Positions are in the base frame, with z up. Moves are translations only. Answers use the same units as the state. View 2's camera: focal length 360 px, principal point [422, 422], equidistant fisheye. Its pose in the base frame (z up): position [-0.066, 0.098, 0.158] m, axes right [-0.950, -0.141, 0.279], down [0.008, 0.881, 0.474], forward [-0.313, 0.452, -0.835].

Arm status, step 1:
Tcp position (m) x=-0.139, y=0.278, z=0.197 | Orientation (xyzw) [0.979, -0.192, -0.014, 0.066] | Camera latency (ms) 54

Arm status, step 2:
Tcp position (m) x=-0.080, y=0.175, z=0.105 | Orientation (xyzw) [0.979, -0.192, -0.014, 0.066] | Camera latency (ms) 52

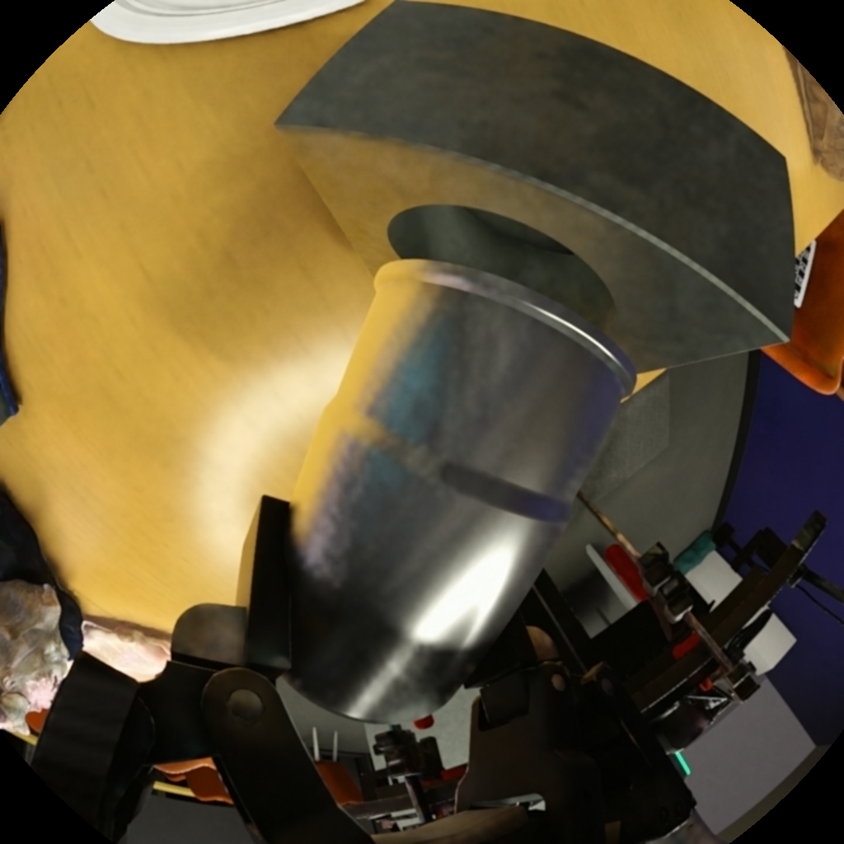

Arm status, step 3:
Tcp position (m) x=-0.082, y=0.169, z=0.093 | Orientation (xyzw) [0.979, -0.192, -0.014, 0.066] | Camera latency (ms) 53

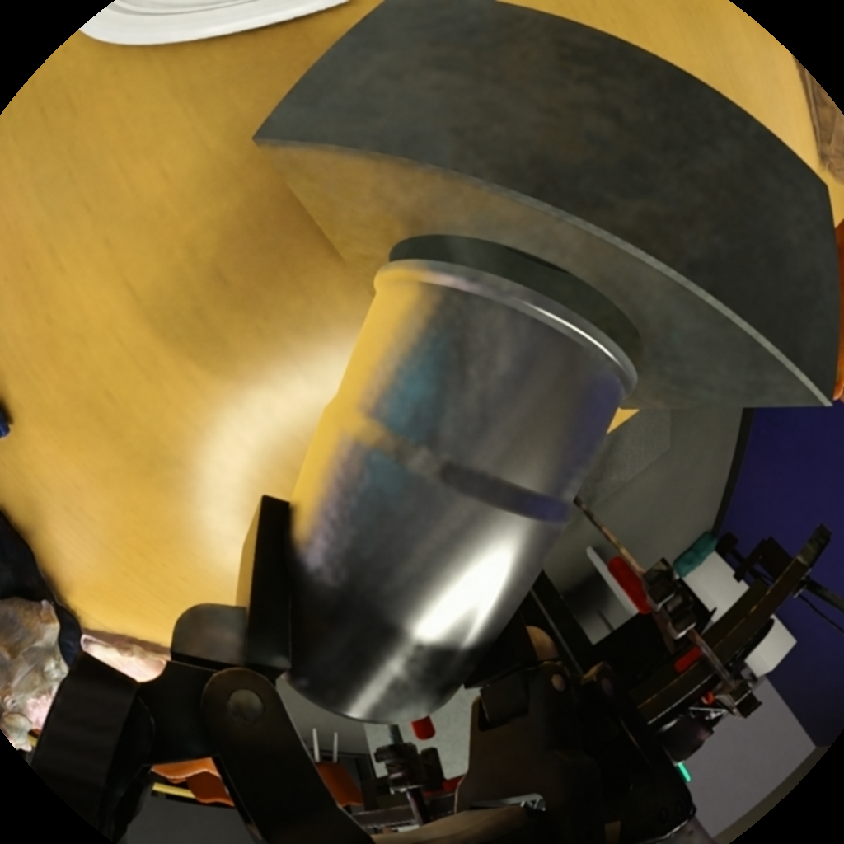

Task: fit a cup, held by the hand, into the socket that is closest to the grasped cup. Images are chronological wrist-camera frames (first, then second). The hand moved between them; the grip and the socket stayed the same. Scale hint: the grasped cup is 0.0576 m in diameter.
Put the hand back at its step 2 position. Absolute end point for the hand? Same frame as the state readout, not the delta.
x=-0.080, y=0.175, z=0.105
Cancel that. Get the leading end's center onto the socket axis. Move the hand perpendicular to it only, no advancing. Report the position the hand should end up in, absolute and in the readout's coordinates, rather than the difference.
x=-0.083, y=0.170, z=0.091
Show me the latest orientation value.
[0.979, -0.192, -0.014, 0.066]
